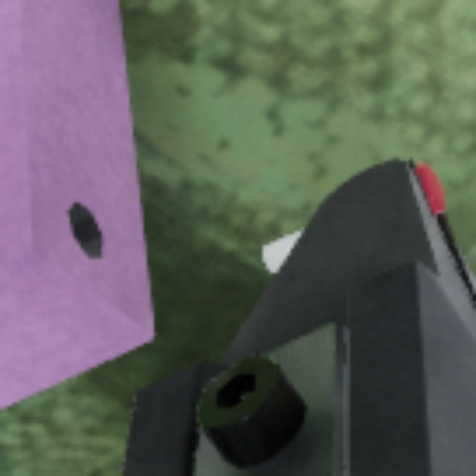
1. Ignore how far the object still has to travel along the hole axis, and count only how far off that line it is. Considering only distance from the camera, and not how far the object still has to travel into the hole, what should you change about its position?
Move it farther from the camera
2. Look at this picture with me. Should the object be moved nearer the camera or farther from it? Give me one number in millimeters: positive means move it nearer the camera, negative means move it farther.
-10 mm
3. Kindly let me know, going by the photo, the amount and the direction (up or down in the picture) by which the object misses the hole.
Down, 9 mm
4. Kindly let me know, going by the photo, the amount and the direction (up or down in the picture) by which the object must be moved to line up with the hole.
Up, 9 mm
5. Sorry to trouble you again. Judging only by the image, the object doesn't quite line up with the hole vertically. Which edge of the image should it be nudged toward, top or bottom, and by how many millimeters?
Top, 9 mm
